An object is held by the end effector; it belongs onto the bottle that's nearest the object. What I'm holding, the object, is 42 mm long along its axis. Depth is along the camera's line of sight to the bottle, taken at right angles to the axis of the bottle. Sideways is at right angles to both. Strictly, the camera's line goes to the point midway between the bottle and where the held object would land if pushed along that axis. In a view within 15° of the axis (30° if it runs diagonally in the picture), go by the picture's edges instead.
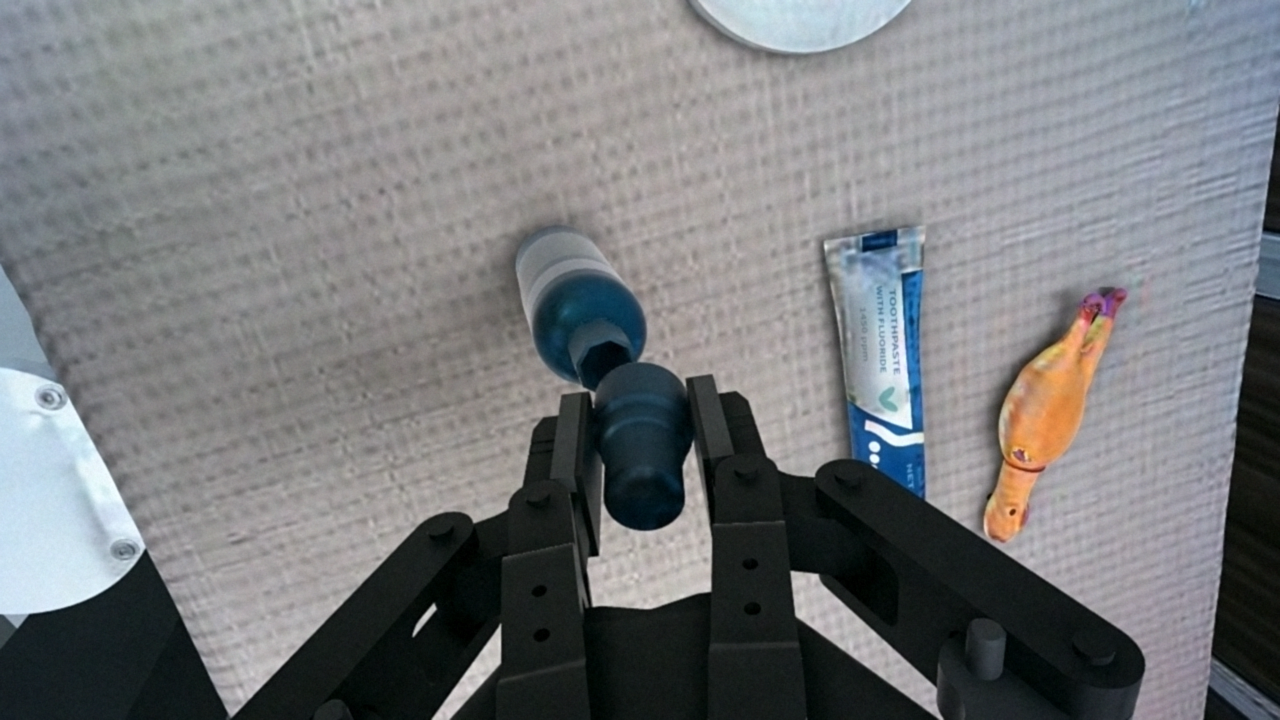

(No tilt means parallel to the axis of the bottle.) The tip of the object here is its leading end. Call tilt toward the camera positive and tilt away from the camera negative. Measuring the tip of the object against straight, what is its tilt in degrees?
+2.5°
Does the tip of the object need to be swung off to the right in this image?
No.
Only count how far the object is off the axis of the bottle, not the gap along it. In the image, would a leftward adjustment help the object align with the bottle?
Yes
